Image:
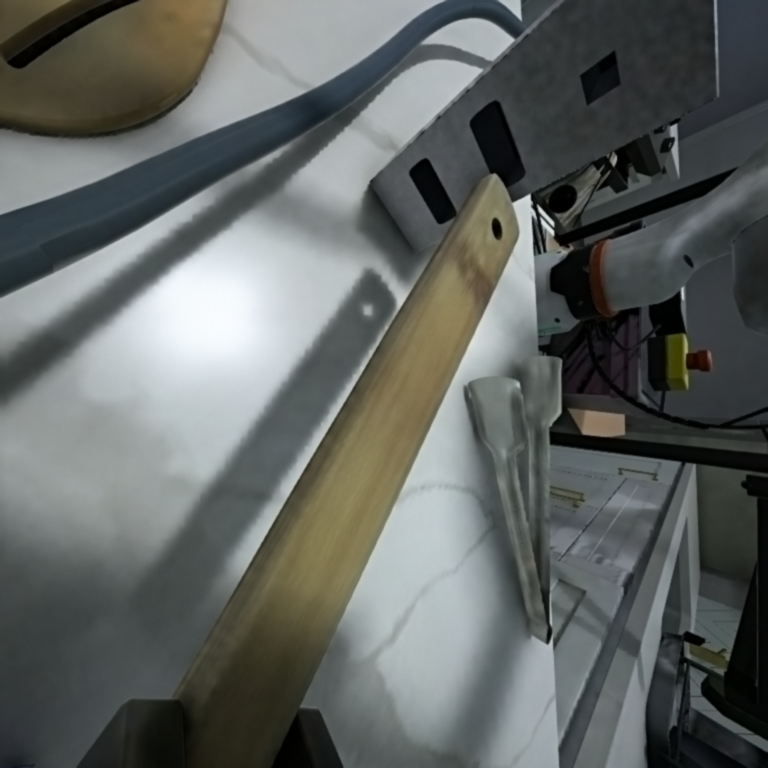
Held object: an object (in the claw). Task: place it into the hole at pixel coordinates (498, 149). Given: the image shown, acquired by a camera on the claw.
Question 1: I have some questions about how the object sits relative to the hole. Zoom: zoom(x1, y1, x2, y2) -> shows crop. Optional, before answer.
zoom(320, 20, 700, 400)
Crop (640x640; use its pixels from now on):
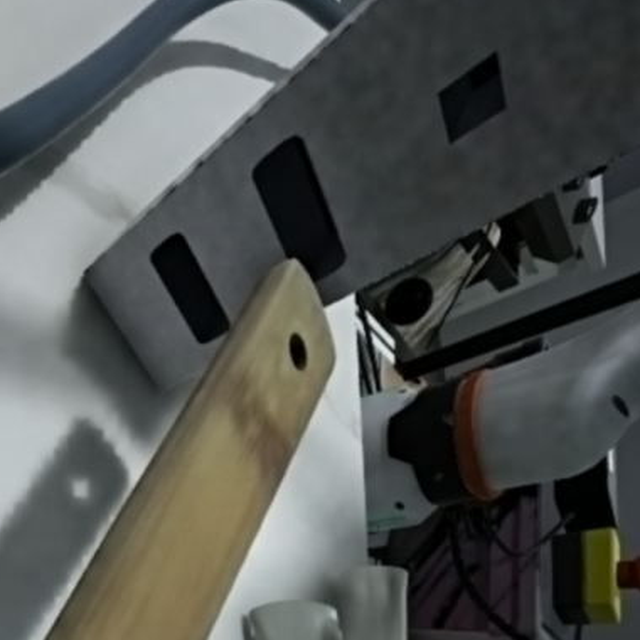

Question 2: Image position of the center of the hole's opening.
(300, 218)

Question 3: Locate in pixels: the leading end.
(304, 309)

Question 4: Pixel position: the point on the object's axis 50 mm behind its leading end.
(225, 457)

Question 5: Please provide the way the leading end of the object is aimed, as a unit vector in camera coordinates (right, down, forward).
[0.45, -0.79, 0.41]

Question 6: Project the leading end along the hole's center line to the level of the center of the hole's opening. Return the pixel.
(327, 266)

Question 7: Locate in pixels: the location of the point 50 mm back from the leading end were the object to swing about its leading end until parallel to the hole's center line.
(224, 456)

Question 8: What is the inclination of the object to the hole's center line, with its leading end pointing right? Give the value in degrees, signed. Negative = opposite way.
0

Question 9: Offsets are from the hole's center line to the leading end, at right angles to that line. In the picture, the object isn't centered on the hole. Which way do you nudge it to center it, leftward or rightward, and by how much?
Leftward, 11.4 mm

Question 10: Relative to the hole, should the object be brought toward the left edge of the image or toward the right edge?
It should be brought toward the left edge.

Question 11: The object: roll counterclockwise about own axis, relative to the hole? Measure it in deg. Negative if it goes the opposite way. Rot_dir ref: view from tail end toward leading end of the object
-2

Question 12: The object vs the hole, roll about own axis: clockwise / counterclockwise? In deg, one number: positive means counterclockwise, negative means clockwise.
-2

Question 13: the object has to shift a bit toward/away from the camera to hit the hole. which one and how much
toward, 5.2 mm

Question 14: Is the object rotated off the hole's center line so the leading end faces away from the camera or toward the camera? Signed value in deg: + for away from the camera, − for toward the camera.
0

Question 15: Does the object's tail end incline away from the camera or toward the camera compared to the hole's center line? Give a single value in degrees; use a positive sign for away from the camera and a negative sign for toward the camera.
0
